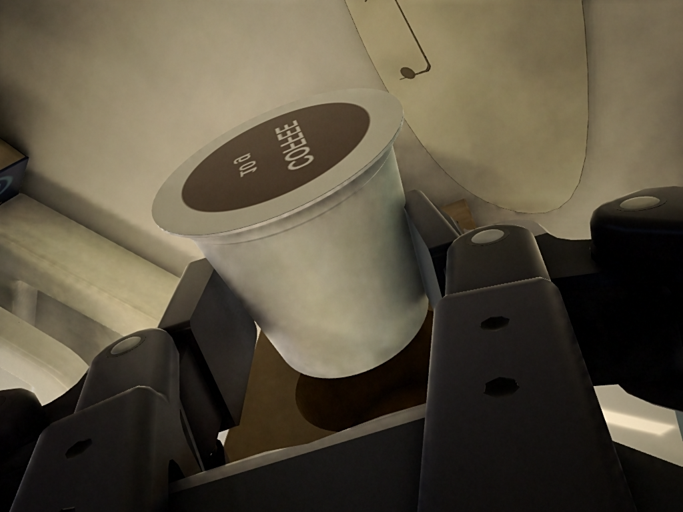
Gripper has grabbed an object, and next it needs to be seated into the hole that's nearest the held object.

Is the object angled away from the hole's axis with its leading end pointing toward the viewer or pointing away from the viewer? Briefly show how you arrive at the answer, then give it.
If it were straight, the object would be seen about 60° from end-on
It's seen about 51° from end-on
Its tail end leans 60 - 51 = 9° toward the viewer, so its leading end points away from the viewer
=> Away

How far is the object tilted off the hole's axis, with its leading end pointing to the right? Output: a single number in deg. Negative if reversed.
-1
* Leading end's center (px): [352, 317]
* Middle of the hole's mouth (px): [375, 363]
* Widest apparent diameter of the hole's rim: 177 px
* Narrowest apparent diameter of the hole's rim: 105 px
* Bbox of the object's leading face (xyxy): [280, 266, 429, 380]
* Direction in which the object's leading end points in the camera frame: [0.35, 0.77, 0.54]
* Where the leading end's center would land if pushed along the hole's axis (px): [374, 362]
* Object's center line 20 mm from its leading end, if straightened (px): [317, 246]
